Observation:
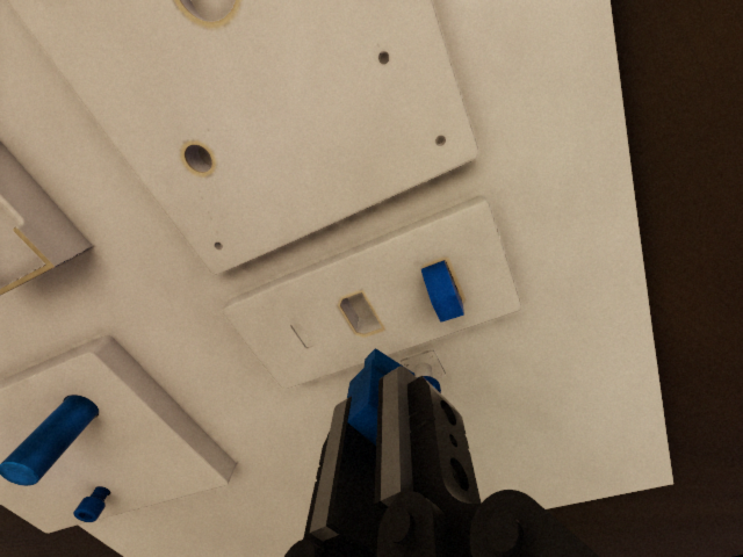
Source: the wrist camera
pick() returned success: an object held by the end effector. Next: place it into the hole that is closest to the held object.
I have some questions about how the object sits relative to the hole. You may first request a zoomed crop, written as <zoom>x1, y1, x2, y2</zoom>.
<zoom>330, 270, 500, 440</zoom>
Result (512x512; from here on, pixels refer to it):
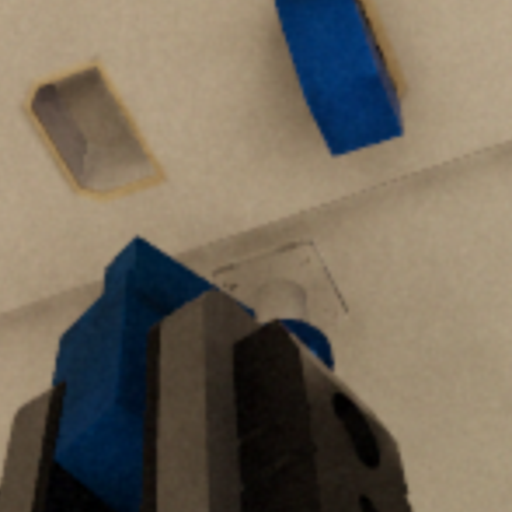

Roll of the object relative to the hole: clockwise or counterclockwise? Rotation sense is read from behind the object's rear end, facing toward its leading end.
Counterclockwise

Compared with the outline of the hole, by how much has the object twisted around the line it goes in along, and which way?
Anticlockwise, 27.6°.

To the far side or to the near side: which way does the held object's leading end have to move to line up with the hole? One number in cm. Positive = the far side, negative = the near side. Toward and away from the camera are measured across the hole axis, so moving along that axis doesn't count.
+0.3

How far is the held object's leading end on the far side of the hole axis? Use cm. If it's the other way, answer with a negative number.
-0.3

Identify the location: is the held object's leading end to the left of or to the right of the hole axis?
Right

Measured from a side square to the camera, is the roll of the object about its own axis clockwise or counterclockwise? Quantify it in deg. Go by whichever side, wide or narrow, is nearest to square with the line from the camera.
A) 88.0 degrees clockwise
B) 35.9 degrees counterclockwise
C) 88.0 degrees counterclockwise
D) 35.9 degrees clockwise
D

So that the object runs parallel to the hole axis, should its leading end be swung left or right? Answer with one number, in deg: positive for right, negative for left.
-1.5

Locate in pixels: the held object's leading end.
(175, 295)

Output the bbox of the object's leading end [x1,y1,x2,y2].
[106, 239, 255, 342]

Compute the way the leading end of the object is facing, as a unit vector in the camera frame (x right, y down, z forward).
[0.07, -0.47, 0.88]

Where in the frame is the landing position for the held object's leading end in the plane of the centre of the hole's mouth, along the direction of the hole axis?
(176, 122)

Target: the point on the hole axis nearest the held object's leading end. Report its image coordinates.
(69, 310)
